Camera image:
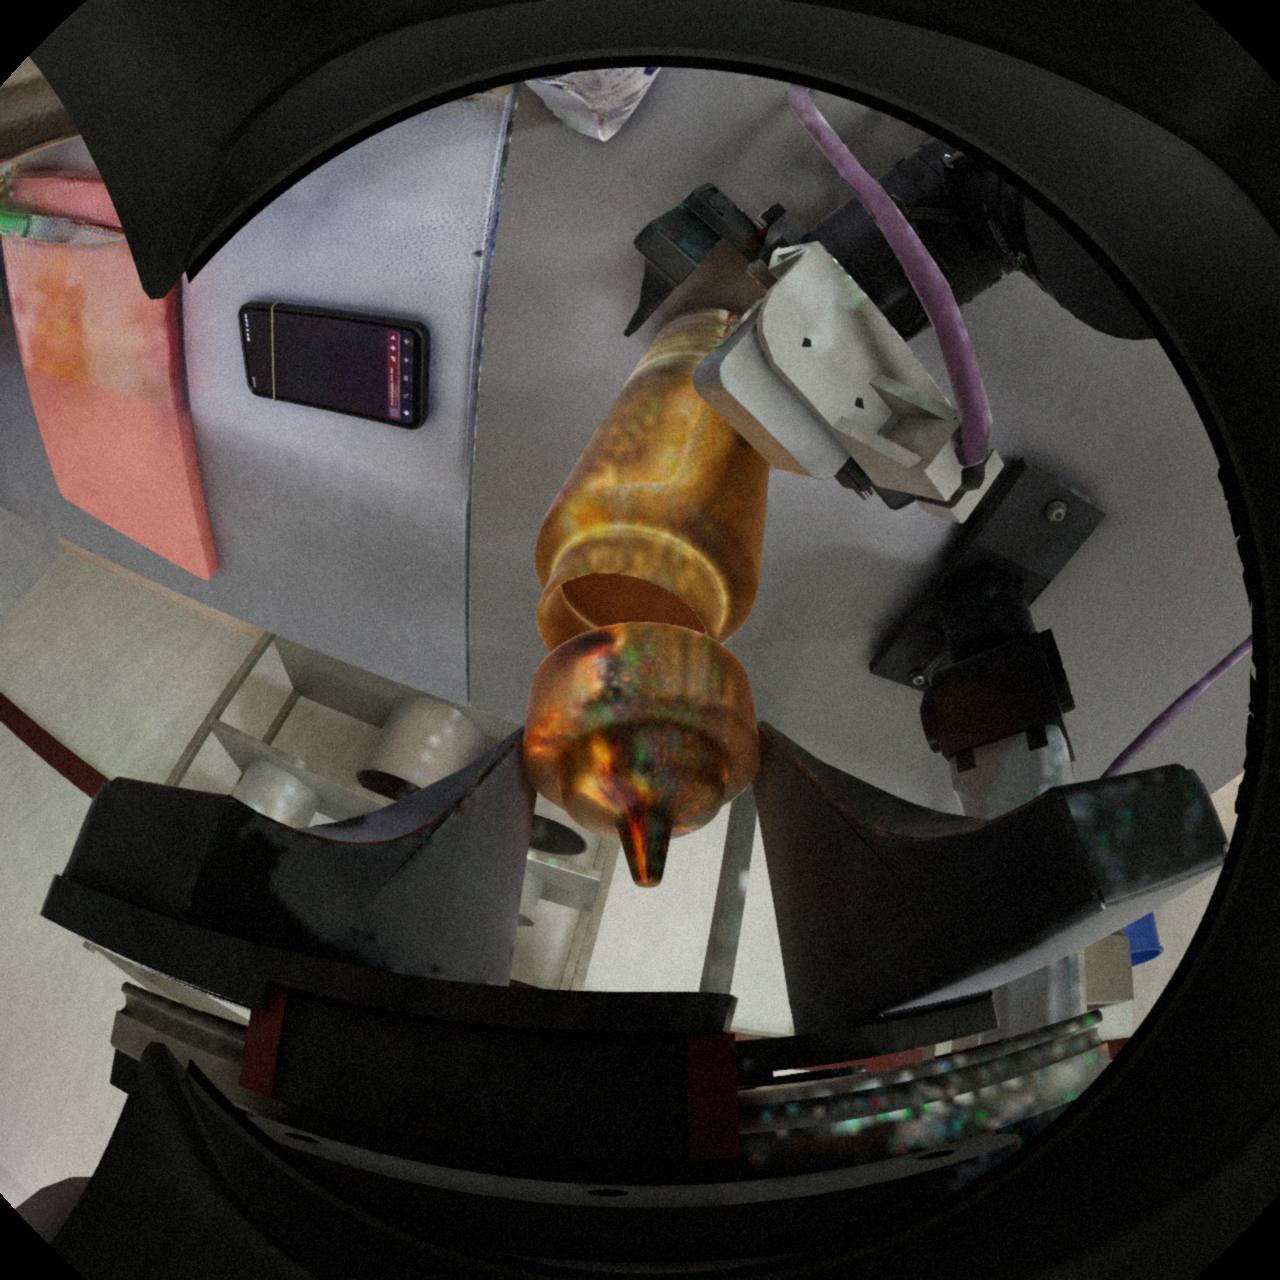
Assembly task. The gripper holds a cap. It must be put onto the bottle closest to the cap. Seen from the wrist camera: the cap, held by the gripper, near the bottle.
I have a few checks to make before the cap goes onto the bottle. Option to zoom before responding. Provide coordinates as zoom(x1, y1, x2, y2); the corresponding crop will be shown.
zoom(450, 450, 890, 890)
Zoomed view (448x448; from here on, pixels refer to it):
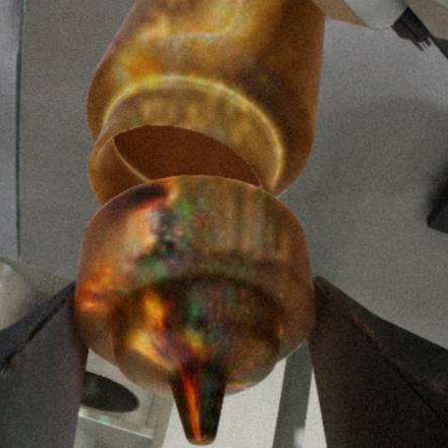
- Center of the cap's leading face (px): x=193, y=257
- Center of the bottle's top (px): x=176, y=194
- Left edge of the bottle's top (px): x=86, y=168
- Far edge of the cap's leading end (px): x=175, y=320
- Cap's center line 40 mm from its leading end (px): x=196, y=400
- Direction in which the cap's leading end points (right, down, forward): [-0.02, -0.69, 0.72]
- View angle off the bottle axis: 49 degrees
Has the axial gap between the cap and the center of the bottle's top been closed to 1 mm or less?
No
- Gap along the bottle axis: 18.1 mm
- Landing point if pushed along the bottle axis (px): x=207, y=204
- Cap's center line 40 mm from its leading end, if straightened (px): x=154, y=401
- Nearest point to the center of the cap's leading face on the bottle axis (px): x=159, y=246
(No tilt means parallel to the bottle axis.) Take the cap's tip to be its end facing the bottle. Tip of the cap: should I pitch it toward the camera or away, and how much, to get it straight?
Toward, 6°
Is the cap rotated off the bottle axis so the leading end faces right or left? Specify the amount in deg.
Left, 12 degrees
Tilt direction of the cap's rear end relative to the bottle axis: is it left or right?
Right
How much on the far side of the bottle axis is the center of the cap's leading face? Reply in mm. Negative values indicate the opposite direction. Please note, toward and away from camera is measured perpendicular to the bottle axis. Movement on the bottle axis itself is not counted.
0.4
